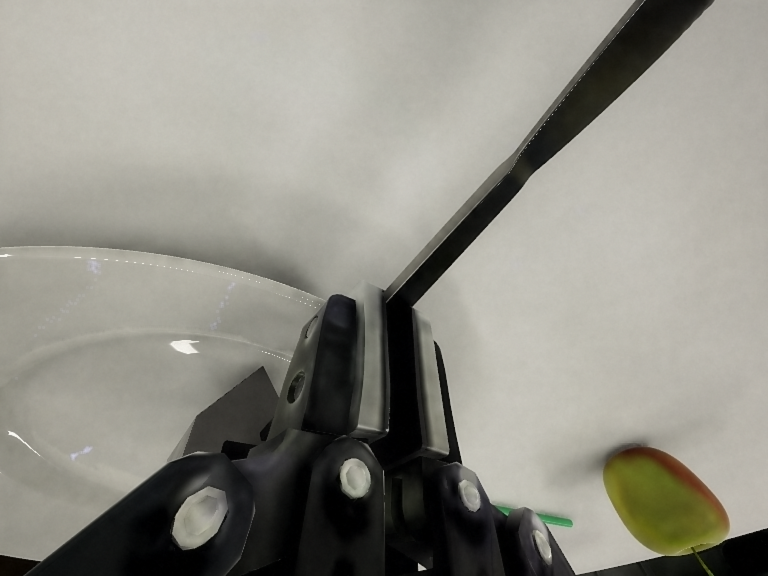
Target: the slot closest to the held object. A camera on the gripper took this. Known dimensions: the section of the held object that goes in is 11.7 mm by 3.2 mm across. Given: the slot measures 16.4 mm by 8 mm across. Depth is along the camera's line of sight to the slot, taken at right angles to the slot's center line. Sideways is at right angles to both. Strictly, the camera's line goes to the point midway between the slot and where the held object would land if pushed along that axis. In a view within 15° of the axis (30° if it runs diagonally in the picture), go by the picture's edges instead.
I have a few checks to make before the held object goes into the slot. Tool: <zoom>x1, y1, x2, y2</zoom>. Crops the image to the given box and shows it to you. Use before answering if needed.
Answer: <zoom>190, 350, 360, 520</zoom>
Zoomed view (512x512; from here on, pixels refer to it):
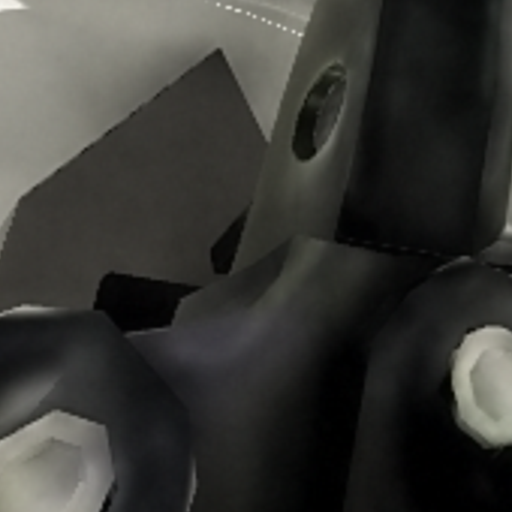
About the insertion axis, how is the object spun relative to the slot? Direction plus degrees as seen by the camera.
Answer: CCW 22°
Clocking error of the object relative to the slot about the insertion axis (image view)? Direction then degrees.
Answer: CCW 22 deg
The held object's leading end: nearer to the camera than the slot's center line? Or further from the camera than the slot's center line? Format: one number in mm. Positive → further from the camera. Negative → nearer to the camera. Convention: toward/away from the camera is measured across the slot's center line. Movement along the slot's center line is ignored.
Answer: 9.3
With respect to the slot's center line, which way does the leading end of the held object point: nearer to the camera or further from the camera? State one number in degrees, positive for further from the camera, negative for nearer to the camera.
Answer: 1
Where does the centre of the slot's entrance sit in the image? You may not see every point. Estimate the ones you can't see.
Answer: [168, 317]
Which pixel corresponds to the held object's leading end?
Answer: [252, 255]
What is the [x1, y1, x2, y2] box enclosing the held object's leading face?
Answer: [204, 234, 298, 278]
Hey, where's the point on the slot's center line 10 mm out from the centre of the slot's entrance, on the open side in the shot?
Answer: [206, 274]
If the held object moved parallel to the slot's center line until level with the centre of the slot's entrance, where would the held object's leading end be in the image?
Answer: [237, 272]
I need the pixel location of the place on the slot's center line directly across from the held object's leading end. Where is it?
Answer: [183, 299]
